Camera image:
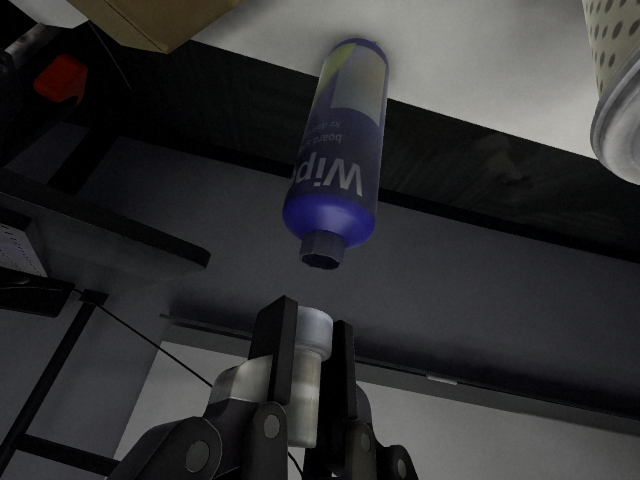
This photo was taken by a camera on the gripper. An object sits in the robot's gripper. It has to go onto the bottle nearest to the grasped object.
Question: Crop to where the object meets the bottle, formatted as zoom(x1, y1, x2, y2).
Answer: zoom(170, 130, 470, 430)
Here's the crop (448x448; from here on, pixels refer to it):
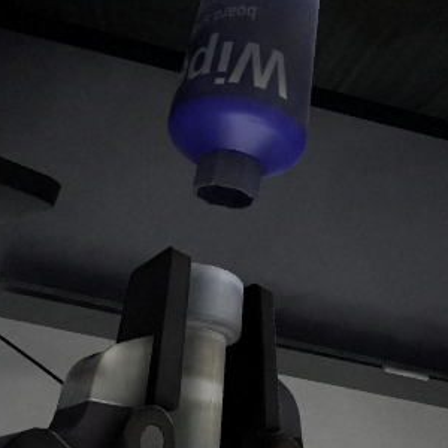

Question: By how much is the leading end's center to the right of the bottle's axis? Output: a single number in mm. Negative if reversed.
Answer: -3

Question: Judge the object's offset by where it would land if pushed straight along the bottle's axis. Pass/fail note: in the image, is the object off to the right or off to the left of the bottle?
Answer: Off to the left

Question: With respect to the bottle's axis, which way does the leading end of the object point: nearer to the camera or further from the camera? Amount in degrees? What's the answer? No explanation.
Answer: further, 15.7°

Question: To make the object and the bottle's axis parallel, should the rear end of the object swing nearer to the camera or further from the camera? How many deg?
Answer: further, 15.7°

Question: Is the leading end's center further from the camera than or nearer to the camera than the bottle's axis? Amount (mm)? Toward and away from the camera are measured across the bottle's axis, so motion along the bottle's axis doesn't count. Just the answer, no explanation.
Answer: further, 2 mm

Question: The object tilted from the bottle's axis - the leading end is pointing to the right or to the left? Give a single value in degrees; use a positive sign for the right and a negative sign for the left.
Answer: -5.2

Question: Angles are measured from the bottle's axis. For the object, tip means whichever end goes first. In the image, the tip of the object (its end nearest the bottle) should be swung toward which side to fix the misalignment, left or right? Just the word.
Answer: right

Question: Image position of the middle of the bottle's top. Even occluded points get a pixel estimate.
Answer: (224, 197)

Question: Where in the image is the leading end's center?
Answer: (197, 284)

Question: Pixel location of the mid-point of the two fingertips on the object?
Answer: (201, 280)

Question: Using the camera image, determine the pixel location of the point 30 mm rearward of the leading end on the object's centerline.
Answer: (184, 394)

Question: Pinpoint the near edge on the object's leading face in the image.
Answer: (199, 263)

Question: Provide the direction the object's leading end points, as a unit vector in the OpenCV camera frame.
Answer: [0.06, -0.75, 0.65]

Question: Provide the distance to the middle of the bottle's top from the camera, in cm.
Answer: 12.9 cm

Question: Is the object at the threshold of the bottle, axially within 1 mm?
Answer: no

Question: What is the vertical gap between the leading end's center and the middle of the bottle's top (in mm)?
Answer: 29 mm

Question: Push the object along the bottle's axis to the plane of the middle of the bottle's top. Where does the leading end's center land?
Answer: (215, 197)
